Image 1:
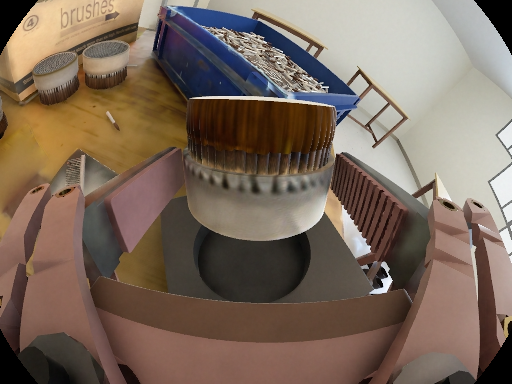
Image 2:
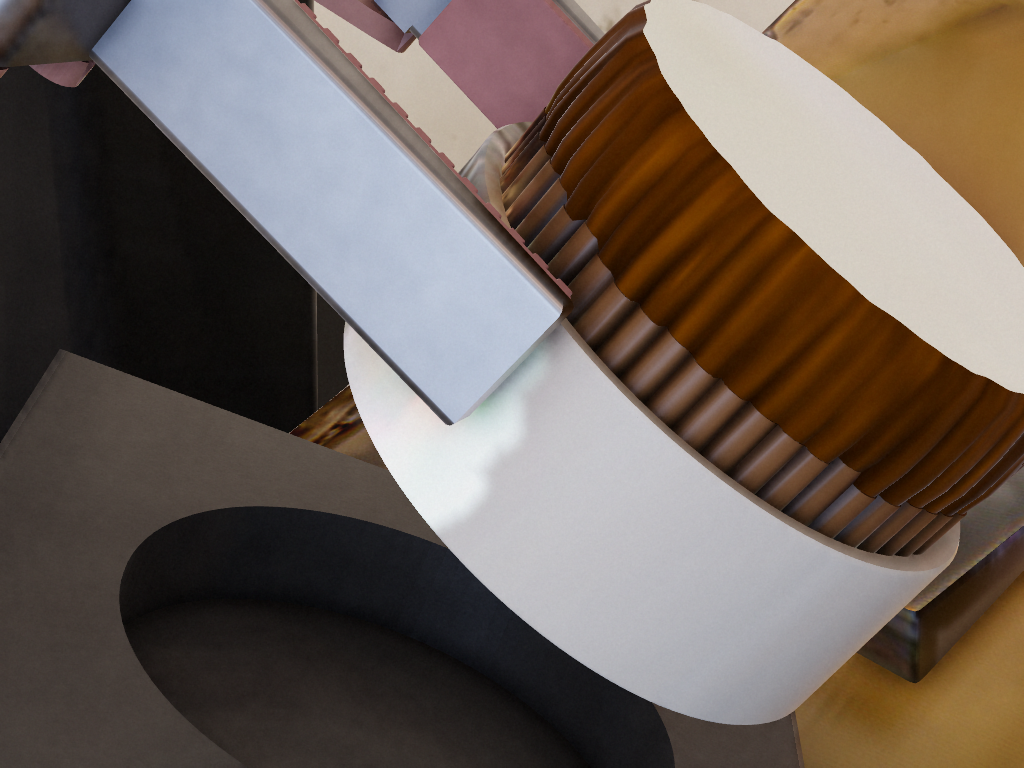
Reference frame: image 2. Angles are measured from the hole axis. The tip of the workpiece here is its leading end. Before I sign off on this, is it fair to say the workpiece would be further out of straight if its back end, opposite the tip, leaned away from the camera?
No
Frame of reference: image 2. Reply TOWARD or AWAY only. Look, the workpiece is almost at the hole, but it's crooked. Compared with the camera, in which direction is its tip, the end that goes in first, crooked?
AWAY
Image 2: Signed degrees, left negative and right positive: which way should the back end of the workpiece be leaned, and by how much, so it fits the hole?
-17°
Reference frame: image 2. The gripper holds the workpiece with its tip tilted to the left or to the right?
The tip is tilted to the left.
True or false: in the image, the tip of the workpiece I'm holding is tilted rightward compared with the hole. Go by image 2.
False
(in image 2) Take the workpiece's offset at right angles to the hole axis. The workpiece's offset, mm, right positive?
13.3 mm
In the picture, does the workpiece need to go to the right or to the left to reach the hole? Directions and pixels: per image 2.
It needs to go to the left.
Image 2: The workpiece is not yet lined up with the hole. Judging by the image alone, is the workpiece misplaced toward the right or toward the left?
Toward the right
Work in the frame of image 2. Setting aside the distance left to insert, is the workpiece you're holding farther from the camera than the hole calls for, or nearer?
Nearer
